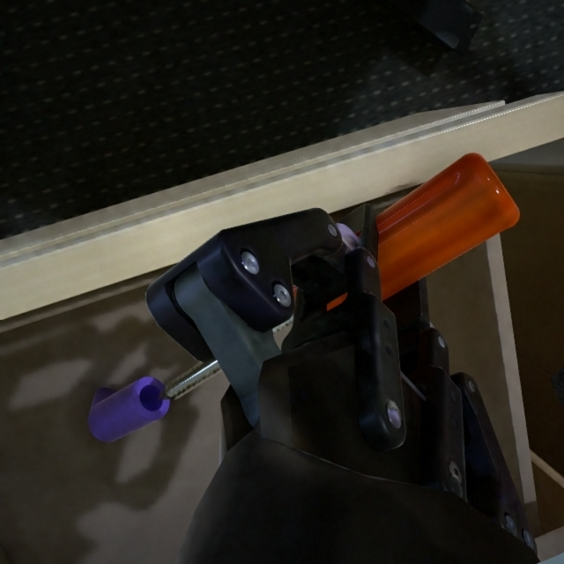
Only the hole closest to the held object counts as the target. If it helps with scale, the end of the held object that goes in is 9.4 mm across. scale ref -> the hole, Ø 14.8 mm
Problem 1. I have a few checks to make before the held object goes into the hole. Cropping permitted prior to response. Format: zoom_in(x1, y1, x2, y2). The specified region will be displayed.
zoom_in(120, 360, 220, 460)
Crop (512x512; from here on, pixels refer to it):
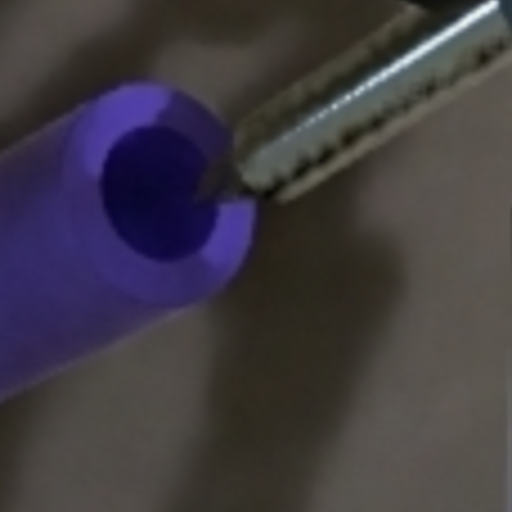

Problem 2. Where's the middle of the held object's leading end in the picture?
(198, 203)

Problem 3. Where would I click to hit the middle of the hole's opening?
(161, 192)

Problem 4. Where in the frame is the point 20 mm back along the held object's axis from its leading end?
(325, 121)

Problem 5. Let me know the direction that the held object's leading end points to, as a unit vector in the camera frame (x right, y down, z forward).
[-0.74, 0.51, 0.44]

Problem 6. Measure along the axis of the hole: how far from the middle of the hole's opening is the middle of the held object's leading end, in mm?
10 mm

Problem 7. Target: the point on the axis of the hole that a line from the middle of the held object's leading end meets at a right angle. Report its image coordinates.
(217, 162)

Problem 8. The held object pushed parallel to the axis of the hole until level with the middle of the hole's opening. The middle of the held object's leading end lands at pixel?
(140, 233)

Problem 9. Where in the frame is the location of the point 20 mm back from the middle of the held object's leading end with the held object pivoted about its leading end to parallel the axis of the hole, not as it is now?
(318, 140)

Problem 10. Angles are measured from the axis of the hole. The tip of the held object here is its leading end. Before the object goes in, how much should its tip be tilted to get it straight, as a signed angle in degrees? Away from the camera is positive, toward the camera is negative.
+6°

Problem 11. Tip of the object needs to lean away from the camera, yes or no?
Yes

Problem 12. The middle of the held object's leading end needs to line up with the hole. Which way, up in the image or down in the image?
up

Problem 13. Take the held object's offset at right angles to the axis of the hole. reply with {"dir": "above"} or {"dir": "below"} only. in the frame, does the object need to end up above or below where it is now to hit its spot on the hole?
{"dir": "above"}

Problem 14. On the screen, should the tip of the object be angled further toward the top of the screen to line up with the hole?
Yes

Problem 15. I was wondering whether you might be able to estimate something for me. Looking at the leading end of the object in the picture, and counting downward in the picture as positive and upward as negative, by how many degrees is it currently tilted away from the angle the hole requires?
+4°

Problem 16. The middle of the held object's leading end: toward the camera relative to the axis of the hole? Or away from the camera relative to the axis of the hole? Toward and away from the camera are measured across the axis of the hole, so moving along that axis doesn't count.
toward

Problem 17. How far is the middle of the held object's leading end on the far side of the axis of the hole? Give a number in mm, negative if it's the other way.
-5
